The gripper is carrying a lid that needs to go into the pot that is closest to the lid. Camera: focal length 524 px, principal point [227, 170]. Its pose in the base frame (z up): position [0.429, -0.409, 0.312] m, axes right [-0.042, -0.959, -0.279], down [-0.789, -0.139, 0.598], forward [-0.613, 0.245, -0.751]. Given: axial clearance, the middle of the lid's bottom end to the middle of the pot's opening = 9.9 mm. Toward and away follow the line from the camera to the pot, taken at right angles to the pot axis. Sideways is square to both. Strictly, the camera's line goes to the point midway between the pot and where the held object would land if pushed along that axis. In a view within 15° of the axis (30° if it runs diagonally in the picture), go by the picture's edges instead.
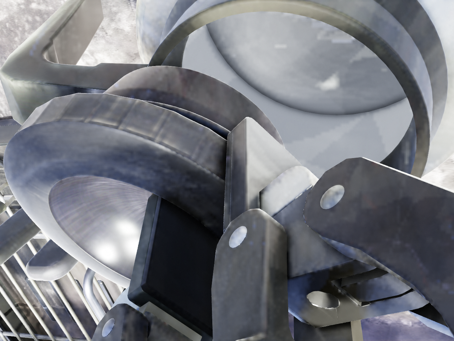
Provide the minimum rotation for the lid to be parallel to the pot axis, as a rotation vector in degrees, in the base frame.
[5, 12, 0]
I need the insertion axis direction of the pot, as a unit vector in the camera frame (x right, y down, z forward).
[0.28, -0.60, 0.75]
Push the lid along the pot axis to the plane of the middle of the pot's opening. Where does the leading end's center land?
[204, 126]
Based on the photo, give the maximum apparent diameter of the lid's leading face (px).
194 px
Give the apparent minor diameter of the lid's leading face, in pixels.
117 px
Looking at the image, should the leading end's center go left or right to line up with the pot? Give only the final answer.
right
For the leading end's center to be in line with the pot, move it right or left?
right
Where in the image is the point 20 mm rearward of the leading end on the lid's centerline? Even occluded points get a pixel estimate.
[171, 186]
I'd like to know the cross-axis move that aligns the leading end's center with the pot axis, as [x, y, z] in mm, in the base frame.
[-3.3, -24.8, 0.0]
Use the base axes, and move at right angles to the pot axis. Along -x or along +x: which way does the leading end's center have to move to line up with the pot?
-x
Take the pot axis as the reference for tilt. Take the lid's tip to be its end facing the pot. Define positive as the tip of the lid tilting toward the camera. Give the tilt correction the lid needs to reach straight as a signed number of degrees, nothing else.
-13.1
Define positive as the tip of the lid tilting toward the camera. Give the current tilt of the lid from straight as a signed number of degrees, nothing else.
13.1
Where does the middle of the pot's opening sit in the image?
[274, 142]
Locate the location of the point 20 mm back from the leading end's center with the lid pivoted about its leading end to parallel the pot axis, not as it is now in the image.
[174, 177]
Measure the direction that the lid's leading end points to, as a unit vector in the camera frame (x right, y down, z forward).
[0.34, -0.74, 0.58]
